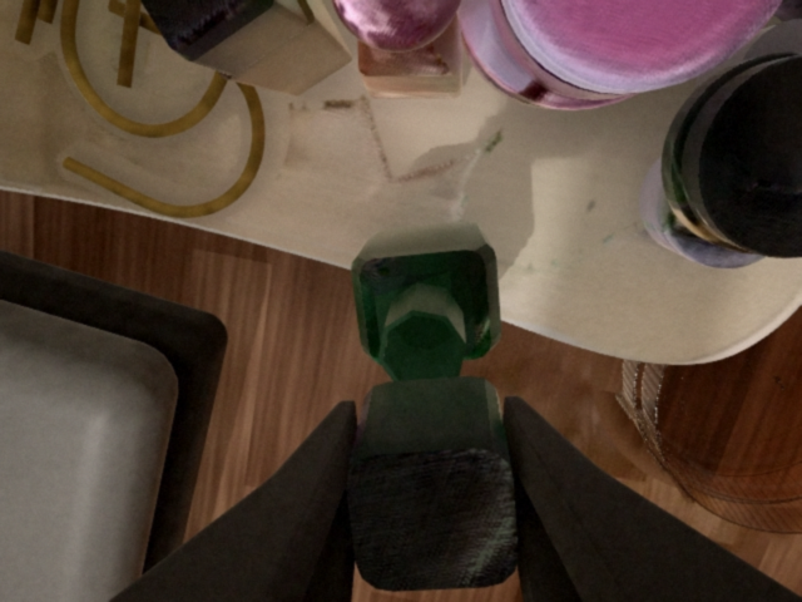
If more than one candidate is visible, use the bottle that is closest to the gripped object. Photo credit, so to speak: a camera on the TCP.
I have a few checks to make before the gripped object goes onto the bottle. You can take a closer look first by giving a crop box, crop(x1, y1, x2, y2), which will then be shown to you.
crop(270, 280, 590, 600)
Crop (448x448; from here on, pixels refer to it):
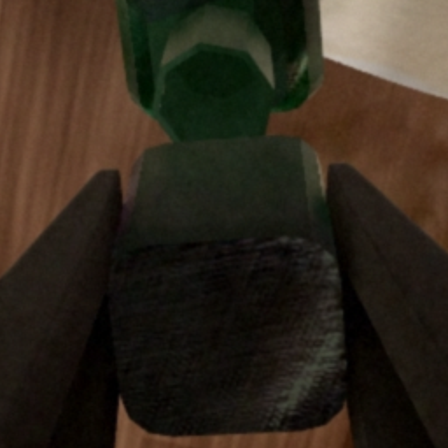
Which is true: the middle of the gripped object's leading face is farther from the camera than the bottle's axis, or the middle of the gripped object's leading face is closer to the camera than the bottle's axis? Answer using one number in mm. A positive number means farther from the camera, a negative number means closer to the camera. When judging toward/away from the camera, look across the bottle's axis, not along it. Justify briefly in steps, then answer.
Leading end at (229, 224), bottle at (212, 101)
Gap along the axis ≈ 28.7 mm
Pushed straight on, it lands at (232, 150)
Its miss has a component of 47.2 px farther from the camera
Scale that way ≈ 4.87 px/mm
Offset = 47.2 / 4.87 = 9.7 mm
=> 9.7
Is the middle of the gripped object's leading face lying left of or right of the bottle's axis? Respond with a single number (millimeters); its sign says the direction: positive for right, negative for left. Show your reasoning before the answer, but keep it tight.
Leading end at (229, 224), bottle at (212, 101)
Gap along the axis ≈ 28.7 mm
Pushed straight on, it lands at (232, 150)
Its miss has a component of 22.4 px right
Scale that way ≈ 5.22 px/mm
Offset = 22.4 / 5.22 = 4.3 mm
=> 4.3
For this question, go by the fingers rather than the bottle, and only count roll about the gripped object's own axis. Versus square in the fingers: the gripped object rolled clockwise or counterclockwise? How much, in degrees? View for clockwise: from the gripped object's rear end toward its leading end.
3 degrees counterclockwise
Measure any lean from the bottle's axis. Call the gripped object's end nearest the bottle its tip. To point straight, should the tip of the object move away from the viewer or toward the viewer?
toward
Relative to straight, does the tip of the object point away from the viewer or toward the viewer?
away
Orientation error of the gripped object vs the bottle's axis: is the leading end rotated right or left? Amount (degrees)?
0 degrees
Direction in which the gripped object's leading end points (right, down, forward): [0.06, -0.20, 0.98]
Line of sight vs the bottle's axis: 21 degrees
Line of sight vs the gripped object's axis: 25 degrees
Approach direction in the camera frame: [0.07, -0.27, 0.96]
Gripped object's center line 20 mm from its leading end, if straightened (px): (227, 298)
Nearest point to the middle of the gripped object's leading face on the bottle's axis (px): (206, 167)
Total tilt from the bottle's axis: 4 degrees
